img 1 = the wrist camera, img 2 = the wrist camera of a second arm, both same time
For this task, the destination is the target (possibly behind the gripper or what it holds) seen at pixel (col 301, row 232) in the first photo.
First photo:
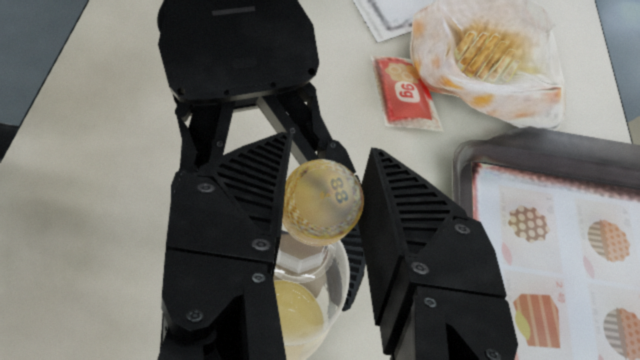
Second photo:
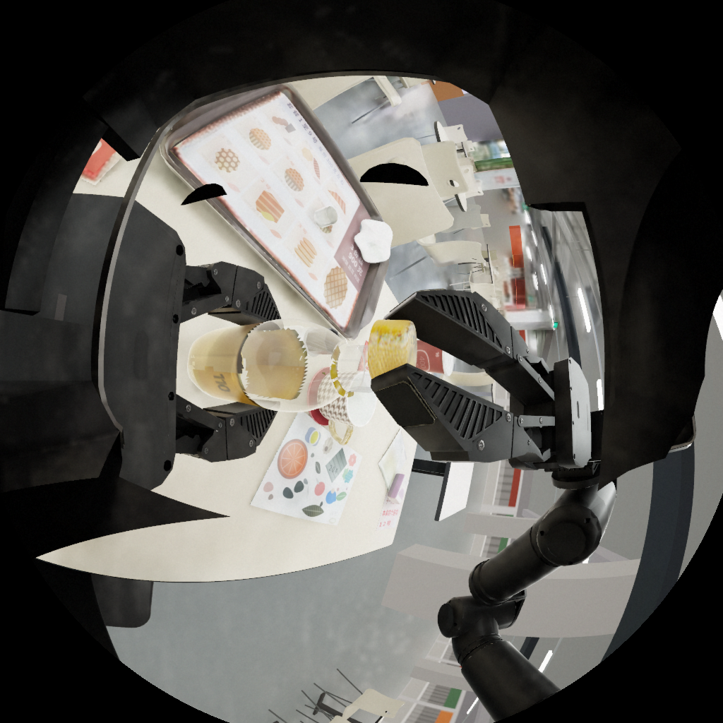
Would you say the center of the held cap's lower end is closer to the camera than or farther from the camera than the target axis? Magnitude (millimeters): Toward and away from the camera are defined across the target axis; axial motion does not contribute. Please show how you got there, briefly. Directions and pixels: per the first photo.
The first photo: leading end at (317, 207), target at (301, 232)
The second photo: leading end at (377, 351), target at (373, 368)
Let g be the gap along the axis, d the offset away from the first photo's camera, and s the offset to the right in the first photo
s ≈ 4.0 mm
In the first photo it looks 10.8 mm out along the axis: 0.39 g + 0.92 d - 0.03 s = 10.8
In the second photo it looks 1.6 mm out along the axis: 0.87 g - 0.44 d + 0.24 s = 1.6
Solving: g = 5.5 mm, d = 9.5 mm
Answer: Farther, 9.5 mm
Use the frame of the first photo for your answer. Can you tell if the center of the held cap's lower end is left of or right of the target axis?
Right
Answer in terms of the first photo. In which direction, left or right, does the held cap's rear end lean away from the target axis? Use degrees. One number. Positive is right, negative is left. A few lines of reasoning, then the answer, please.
Leading end at (317, 207)
10 mm back along its center line: (321, 201)
If it were straight, that would be at (320, 196)
The difference has a component of 2.3 px right
At about 2.66 px/mm, that's 2.3 / 2.66 = 0.9 mm
Its rear end leans asin(0.9 / 10) = 5° that way, so its leading end points left
Answer: +5
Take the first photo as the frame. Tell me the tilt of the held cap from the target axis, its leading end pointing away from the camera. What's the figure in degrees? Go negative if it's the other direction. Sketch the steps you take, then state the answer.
Leading end at (317, 207)
10 mm back along its center line: (321, 201)
If it were straight, that would be at (320, 196)
The difference has a component of 4.7 px closer to the camera
At about 2.37 px/mm, that's 4.7 / 2.37 = 2.0 mm
Its rear end leans asin(2.0 / 10) = 12° that way, so its leading end points farther from the camera
Answer: +12
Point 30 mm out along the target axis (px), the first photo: (308, 198)
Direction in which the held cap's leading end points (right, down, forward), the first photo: [-0.15, 0.28, 0.95]
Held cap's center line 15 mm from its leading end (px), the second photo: (408, 353)
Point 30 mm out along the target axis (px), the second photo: (430, 370)
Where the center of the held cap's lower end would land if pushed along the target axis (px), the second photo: (368, 351)
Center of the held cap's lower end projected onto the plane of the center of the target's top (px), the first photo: (316, 213)
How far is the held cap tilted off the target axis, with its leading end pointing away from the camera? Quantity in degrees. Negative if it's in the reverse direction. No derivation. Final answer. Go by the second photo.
-12
